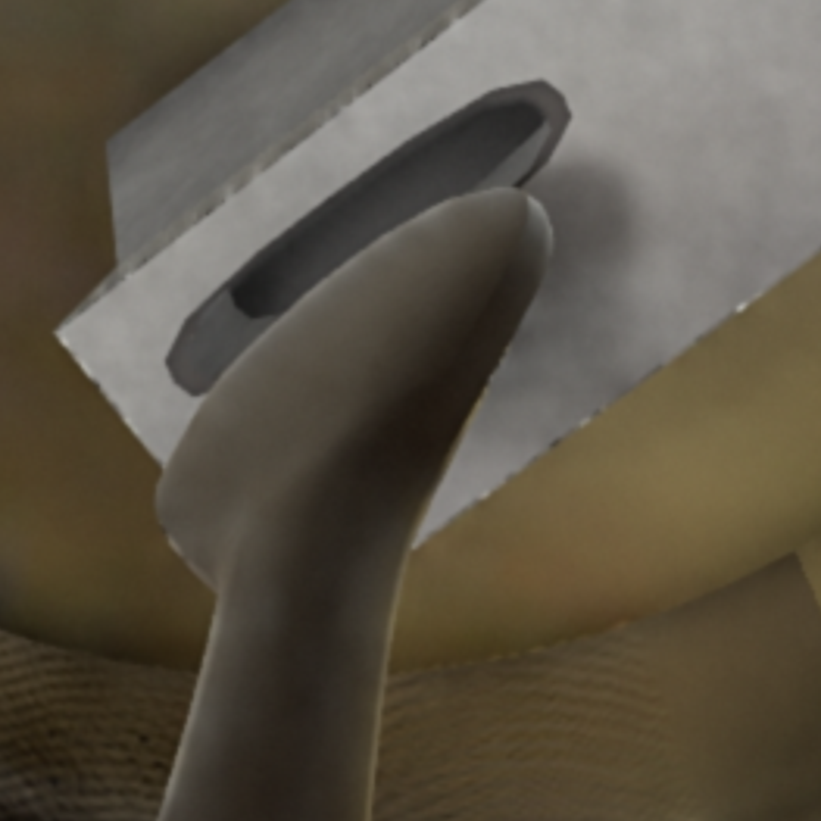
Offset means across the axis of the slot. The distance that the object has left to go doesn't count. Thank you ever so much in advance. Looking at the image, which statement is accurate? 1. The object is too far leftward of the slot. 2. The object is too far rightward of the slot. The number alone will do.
2
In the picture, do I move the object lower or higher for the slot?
Move it higher in the picture.
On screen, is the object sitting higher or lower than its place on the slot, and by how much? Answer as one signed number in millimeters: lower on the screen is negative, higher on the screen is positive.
-2.2 mm
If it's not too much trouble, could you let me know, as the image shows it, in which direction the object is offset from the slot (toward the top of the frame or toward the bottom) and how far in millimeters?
Toward the bottom of the frame, 2.2 mm
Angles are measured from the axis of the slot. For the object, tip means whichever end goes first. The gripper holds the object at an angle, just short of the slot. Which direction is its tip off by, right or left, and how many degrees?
Left, 2.2 degrees
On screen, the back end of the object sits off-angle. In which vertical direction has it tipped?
Down
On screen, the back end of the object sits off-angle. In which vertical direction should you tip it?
Up
